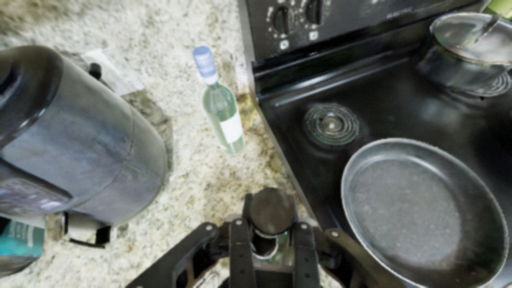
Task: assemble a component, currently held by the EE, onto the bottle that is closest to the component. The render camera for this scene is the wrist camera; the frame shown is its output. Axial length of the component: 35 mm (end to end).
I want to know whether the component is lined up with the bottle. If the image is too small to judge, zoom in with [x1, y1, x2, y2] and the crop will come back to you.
[210, 178, 320, 288]
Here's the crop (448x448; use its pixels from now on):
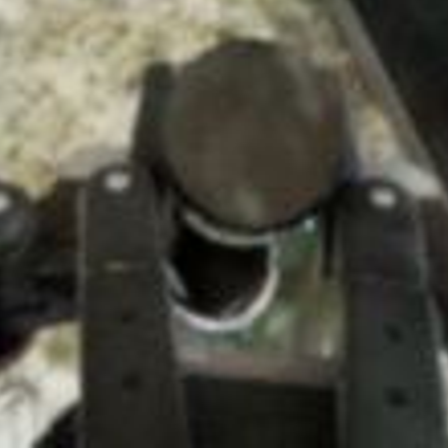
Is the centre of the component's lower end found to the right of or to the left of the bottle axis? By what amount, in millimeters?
7 mm right
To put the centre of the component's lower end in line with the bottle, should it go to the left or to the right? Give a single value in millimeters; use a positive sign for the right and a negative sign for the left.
-7
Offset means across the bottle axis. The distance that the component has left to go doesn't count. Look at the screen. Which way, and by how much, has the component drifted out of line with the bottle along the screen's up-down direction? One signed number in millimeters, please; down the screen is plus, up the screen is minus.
-15 mm
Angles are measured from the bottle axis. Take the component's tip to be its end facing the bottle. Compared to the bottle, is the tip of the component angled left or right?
Left.
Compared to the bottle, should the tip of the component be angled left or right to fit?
Right.
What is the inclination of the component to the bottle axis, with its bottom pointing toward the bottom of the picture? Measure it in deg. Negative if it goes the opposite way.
-1
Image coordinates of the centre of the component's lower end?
(242,160)
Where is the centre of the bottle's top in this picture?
(211,250)
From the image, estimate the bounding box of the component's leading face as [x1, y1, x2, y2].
[165, 83, 318, 245]
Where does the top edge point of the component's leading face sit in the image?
(239,82)
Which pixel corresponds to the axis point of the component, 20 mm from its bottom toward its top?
(247,144)
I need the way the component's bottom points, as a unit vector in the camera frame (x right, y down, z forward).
[0.01, 0.47, 0.88]
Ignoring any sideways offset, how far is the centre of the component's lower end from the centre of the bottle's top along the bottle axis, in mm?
Unclear when looking along the axis: roughly 18 to 39 mm. A look from the side would help.
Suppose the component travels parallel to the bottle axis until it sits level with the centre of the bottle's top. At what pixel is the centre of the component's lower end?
(242,180)
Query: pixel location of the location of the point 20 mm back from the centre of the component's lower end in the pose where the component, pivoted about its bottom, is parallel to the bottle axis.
(241,142)
